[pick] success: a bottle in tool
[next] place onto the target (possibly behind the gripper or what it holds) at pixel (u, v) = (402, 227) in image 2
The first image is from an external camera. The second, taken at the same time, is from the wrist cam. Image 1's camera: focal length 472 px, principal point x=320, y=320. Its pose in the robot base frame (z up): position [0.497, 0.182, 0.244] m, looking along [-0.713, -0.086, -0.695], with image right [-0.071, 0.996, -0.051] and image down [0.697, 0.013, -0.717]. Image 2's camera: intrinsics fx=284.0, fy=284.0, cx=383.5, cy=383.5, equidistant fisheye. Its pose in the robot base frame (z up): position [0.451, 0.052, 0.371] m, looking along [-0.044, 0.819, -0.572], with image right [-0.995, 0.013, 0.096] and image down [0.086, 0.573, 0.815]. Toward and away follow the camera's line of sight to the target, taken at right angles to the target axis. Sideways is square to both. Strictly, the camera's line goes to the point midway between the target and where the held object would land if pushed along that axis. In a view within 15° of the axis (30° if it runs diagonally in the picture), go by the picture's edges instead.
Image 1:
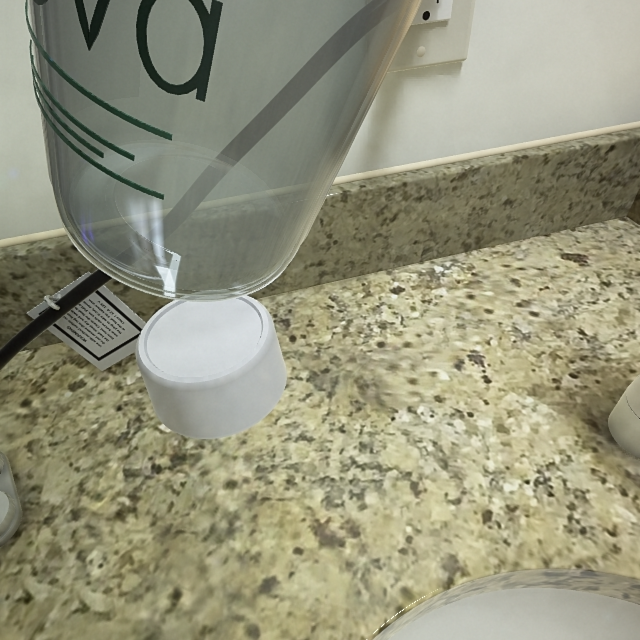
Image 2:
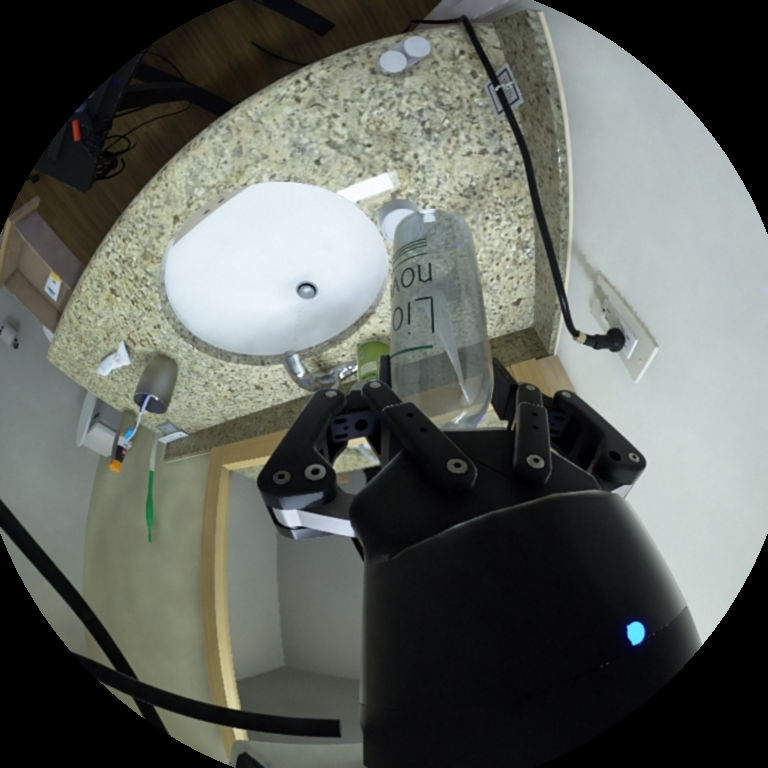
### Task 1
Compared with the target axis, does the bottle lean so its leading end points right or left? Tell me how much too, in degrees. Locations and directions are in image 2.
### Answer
Right, 16°
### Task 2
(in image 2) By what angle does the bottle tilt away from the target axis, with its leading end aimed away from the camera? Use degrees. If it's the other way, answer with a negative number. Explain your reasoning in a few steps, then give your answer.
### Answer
Leading end at x=432, y=233
50 mm back along its center line: x=437, y=292
If it were straight, that would be at x=452, y=269
The difference has a component of 20.5 px away from the camera
At about 1.29 px/mm, that's 20.5 / 1.29 = 15.9 mm
Its tail end leans asin(15.9 / 50) = 19° that way, so its leading end points toward the camera
Final answer: -19
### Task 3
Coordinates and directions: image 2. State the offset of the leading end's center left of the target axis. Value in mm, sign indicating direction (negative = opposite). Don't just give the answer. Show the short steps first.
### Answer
Leading end at x=432, y=233, target at x=402, y=227
Gap along the axis ≈ 21.5 mm
Pushed straight on, it lands at x=426, y=222
Its miss has a component of 23.3 px right
Scale that way ≈ 1.28 px/mm
Offset = 23.3 / 1.28 = 18.2 mm
Final answer: -18.2
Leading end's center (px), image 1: x=186, y=214
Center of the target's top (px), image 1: x=204, y=331
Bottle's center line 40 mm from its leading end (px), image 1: x=217, y=50
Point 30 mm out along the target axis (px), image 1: x=171, y=226
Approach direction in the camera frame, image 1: [0.05, 0.72, 0.70]
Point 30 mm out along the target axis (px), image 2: x=409, y=244
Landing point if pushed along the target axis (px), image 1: x=205, y=283
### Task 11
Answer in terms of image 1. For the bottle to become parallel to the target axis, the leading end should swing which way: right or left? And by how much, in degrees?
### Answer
Right, 19°
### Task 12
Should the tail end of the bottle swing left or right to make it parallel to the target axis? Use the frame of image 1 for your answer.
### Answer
Left
